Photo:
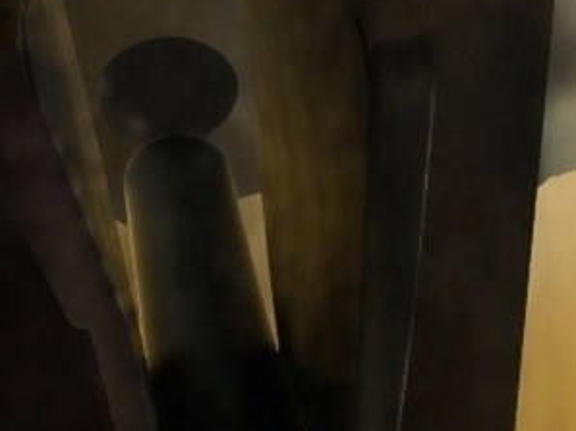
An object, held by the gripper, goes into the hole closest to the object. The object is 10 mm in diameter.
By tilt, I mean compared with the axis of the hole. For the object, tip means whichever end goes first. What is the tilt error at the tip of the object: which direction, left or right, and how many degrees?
Left, 3°
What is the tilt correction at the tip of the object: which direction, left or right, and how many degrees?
Right, 3°
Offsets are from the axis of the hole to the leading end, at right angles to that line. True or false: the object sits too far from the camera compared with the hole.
True
